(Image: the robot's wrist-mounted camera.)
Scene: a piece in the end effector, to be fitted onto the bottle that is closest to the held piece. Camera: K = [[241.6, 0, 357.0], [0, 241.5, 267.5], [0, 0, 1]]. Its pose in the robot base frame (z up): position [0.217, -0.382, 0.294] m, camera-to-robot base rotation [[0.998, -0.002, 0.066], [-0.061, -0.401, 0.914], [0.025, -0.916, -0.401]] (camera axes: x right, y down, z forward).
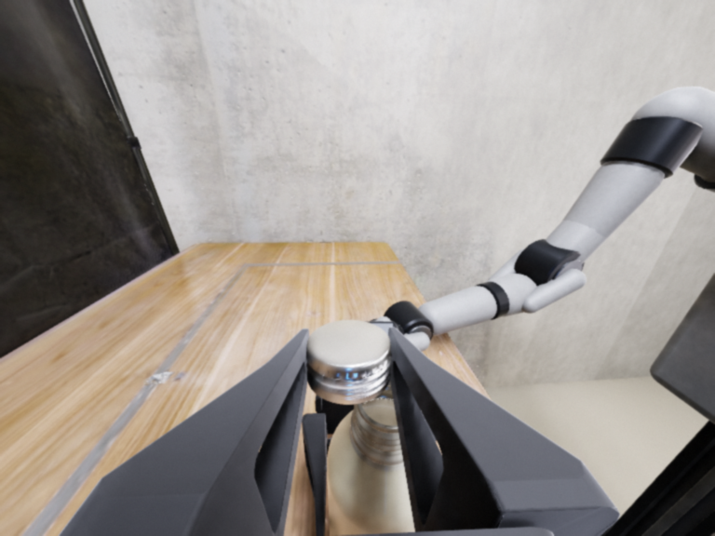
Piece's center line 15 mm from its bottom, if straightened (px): (349, 345)
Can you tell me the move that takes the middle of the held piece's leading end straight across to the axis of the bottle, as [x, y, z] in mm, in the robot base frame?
[20.7, 2.9, 0.0]
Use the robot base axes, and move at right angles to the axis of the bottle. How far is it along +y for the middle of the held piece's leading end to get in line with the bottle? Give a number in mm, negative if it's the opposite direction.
3
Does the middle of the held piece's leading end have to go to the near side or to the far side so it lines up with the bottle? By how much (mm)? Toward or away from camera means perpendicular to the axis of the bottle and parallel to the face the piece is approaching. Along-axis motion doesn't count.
Far side, 6 mm
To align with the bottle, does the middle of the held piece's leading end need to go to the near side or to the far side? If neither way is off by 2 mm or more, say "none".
Far side
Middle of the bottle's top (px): (388, 397)
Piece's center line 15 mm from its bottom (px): (349, 342)
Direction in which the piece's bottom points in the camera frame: [-0.01, 0.96, 0.27]
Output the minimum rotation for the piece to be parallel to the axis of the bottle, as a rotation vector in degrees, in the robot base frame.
[8, 0, 0]
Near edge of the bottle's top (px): (388, 429)
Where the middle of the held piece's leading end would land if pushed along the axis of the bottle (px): (348, 403)
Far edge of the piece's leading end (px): (353, 346)
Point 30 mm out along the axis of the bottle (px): (392, 352)
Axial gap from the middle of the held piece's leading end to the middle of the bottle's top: 22 mm
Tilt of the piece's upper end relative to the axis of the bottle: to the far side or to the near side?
Far side
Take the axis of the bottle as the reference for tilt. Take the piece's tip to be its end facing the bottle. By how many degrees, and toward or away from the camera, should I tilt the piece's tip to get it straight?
8 degrees, away from the camera.
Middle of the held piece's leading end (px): (349, 370)
